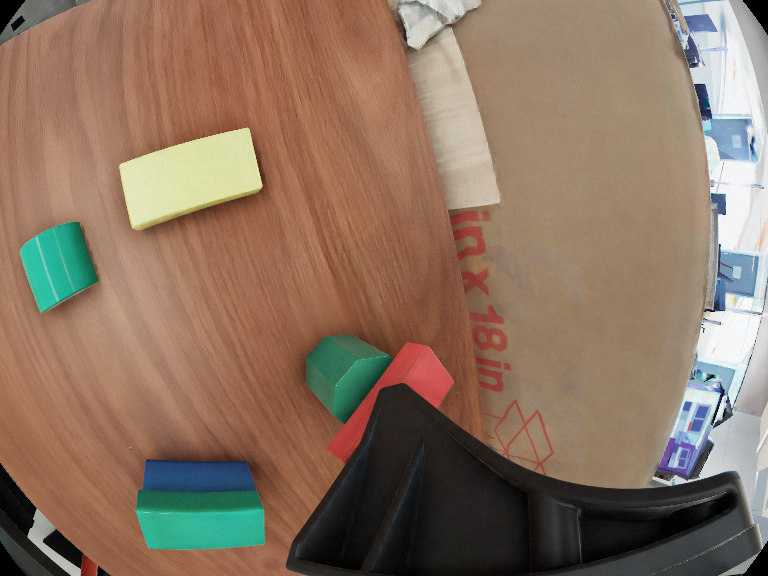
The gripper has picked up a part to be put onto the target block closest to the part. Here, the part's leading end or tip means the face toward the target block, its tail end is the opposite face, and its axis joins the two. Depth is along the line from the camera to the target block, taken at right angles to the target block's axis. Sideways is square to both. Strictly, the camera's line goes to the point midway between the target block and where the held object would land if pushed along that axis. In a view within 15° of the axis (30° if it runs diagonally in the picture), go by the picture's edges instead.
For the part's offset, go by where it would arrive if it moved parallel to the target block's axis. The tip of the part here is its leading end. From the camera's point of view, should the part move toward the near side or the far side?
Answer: Toward the near side.
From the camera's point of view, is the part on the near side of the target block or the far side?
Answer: The far side.
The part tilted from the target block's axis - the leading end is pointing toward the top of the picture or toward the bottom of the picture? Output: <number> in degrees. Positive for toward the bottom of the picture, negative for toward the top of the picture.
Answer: 9
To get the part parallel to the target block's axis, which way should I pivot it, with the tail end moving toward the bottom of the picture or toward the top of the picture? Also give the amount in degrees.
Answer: Down, 9°
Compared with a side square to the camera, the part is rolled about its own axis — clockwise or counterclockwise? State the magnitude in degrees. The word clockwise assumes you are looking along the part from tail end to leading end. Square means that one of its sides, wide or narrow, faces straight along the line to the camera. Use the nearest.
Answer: Clockwise, 13°
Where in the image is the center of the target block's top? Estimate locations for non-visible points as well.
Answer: [372, 395]
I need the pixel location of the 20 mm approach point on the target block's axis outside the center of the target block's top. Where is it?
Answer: [396, 413]
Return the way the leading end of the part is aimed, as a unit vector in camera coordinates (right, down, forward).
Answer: [-0.62, -0.01, 0.78]
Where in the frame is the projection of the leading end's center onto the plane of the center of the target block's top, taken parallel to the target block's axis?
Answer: [377, 403]
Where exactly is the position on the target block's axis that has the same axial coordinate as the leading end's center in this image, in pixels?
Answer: [379, 401]
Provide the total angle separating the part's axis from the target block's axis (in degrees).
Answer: 9°
